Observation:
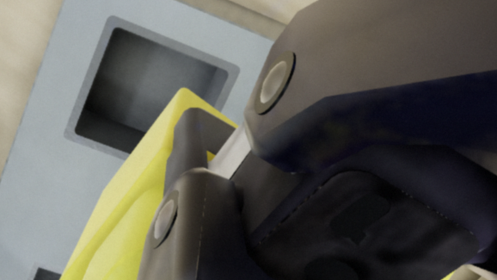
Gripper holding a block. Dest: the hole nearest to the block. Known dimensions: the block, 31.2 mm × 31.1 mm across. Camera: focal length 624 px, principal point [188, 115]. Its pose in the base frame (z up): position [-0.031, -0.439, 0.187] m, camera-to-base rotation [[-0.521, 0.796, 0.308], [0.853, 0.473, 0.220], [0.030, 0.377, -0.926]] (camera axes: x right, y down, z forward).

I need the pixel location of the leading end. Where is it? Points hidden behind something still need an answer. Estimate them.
[198, 182]
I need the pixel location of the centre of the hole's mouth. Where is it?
[150, 103]
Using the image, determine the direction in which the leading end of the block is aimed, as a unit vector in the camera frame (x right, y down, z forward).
[0.06, -0.28, 0.96]
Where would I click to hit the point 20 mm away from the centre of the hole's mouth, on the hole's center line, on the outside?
[148, 133]
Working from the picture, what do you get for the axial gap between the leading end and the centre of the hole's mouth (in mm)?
36.1
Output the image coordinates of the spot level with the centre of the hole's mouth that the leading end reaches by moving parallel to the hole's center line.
[192, 119]
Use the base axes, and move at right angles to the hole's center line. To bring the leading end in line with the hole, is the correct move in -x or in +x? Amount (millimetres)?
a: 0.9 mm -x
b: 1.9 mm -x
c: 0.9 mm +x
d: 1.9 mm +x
d
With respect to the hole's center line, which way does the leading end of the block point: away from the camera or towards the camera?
Away
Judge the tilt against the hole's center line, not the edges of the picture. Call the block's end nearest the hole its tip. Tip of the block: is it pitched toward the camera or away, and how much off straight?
Away, 6°
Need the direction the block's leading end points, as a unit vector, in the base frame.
[0.04, 0.13, -0.99]
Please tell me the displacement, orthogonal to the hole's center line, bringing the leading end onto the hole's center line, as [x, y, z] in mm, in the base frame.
[1.9, -12.1, 0.0]
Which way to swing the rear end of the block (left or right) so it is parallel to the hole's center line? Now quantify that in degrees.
5° right
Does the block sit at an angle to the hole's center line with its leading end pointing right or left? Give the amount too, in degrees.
5° right
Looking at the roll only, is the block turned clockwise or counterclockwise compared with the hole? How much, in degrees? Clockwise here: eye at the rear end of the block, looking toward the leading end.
13° clockwise
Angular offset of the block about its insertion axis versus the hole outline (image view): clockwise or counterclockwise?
clockwise
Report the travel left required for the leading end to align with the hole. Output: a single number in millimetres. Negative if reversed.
11.3
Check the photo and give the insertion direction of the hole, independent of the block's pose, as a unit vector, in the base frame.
[0.00, 0.00, -1.00]
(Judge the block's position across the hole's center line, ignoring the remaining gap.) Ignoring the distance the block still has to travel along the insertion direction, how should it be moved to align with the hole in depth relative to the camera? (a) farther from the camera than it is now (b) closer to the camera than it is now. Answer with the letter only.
b
